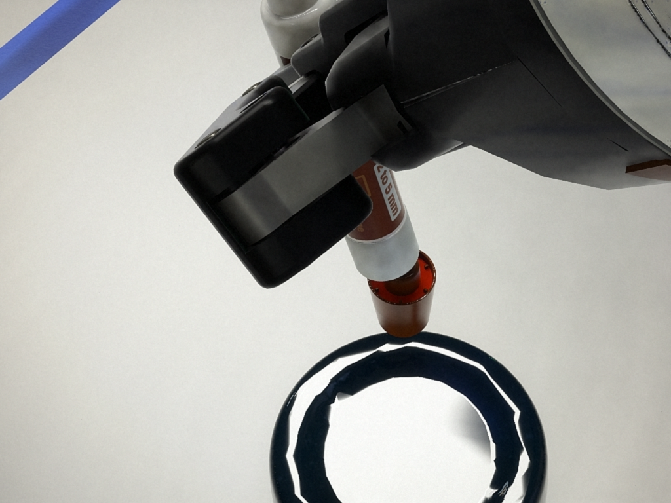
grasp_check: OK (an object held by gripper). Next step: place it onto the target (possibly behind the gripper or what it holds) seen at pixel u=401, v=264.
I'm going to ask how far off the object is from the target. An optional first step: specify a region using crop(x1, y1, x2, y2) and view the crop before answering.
crop(340, 140, 490, 290)
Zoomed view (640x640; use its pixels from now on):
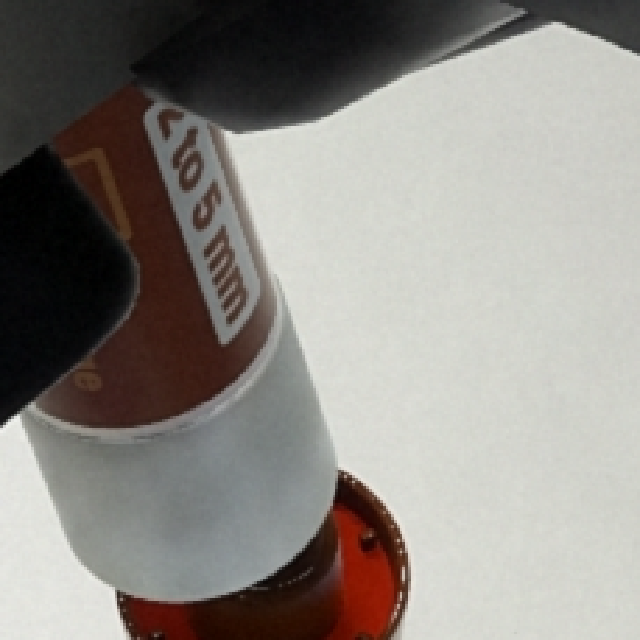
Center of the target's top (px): [259, 531]
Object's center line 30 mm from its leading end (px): [87, 176]
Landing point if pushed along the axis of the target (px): [203, 541]
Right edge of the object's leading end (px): [339, 468]
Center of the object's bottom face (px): [200, 493]
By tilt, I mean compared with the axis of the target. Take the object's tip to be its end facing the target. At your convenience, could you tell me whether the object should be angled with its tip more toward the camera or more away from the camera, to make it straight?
Away
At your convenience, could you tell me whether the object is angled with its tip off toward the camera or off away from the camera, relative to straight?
Toward
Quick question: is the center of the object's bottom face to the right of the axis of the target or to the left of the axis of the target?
Left
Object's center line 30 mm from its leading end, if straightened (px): [183, 228]
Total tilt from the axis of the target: 14.1°
